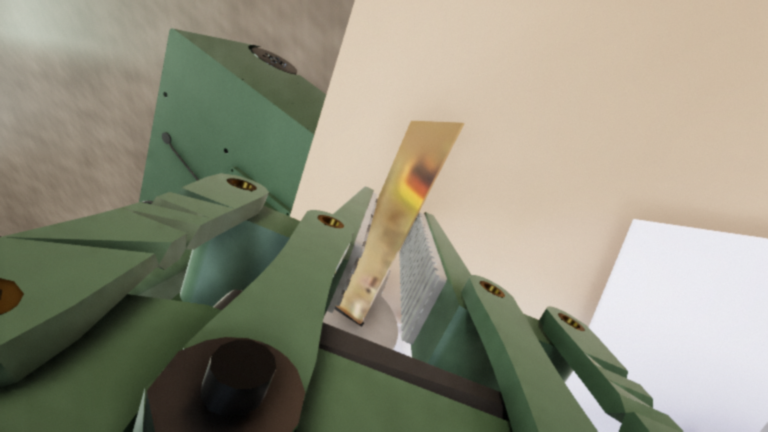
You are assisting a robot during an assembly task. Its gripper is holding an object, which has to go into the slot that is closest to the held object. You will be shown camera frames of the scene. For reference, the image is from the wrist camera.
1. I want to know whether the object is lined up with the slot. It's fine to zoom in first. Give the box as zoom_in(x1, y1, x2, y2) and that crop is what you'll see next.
zoom_in(260, 200, 430, 370)
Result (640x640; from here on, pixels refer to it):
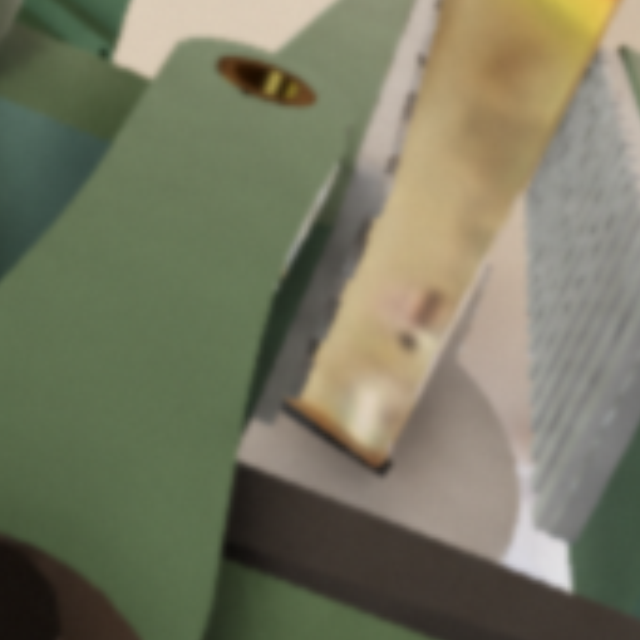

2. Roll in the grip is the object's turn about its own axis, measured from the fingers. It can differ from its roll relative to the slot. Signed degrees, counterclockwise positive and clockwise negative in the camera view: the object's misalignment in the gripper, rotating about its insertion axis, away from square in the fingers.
-26°

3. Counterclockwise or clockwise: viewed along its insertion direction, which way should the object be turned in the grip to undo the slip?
It should be turned counterclockwise in the grip.

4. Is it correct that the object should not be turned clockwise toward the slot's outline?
Yes

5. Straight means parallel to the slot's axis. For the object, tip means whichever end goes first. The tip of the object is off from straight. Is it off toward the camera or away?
toward
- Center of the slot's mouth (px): (328, 431)
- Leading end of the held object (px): (328, 427)
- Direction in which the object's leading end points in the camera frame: [-0.38, 0.85, 0.36]
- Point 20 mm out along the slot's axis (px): (377, 332)

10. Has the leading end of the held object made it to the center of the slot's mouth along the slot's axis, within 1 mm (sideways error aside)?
Yes
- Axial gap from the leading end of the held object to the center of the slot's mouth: 0.7 mm
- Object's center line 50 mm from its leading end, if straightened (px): (462, 155)
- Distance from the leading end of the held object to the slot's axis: 0.3 mm
